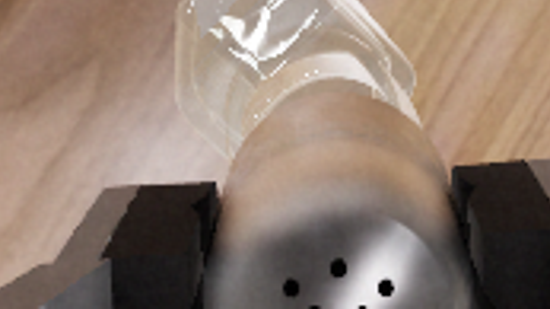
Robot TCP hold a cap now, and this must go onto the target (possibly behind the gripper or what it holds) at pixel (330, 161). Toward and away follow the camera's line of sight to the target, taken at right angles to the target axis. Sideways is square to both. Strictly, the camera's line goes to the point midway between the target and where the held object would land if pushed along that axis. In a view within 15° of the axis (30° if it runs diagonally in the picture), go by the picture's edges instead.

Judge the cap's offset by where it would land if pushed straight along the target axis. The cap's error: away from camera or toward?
Away from the camera.
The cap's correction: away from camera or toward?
Toward the camera.
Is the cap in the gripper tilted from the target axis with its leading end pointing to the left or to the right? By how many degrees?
12 deg right
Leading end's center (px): (337, 206)
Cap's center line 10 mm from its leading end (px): (337, 255)
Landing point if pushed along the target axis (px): (329, 185)
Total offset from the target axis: 3.6 mm
